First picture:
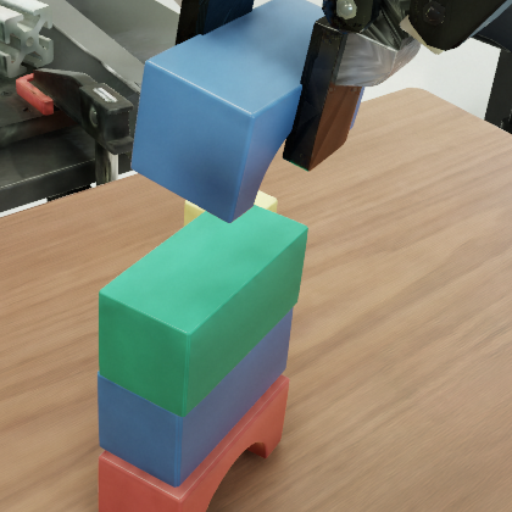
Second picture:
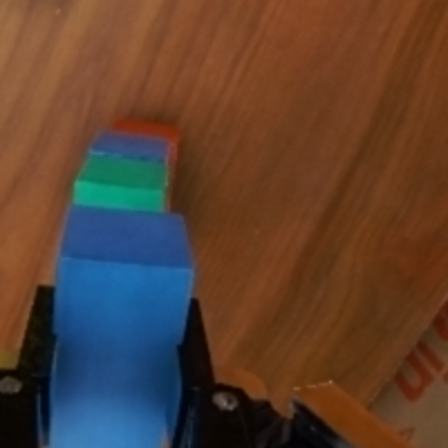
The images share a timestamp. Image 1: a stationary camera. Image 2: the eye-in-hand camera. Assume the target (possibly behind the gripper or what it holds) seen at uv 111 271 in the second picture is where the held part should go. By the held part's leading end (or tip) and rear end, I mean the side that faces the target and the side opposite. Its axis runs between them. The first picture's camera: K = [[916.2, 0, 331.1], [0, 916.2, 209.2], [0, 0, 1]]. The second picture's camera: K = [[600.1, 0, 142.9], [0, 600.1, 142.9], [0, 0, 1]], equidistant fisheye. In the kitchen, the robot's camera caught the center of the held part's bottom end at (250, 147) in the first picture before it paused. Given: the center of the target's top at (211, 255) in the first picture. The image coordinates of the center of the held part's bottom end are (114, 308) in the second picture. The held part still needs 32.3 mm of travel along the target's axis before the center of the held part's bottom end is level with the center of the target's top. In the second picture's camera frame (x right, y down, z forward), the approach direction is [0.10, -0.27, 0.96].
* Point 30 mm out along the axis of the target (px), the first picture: (217, 159)
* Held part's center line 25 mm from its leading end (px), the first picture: (268, 61)
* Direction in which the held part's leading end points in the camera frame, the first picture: [-0.23, 0.78, 0.58]
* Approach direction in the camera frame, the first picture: [-0.13, 0.84, 0.53]
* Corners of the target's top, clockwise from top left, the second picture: (73, 179), (166, 191), (145, 351), (63, 339)
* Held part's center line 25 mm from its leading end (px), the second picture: (112, 365)
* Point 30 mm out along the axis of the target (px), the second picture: (95, 321)
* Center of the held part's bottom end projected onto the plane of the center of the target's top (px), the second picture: (129, 255)
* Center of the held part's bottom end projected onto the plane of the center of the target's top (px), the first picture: (240, 251)
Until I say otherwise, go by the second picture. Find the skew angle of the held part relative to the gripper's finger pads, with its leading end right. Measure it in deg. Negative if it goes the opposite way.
0
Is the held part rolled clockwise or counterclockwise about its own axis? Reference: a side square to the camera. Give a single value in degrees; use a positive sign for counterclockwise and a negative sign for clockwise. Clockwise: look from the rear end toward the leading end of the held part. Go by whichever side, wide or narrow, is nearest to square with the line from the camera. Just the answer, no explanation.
-4
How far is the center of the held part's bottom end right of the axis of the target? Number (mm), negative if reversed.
4.0
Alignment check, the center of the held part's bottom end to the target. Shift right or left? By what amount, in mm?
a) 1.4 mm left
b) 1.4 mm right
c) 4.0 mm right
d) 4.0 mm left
d
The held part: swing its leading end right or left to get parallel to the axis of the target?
Right
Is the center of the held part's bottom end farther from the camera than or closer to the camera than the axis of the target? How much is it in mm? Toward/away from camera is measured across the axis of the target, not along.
Closer, 7.4 mm
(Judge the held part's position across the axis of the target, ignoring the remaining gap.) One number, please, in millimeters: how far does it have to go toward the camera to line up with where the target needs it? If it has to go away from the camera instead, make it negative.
-7.4 mm
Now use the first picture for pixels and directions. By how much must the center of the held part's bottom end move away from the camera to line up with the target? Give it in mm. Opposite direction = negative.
-3.1
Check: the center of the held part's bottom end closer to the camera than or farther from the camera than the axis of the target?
Farther
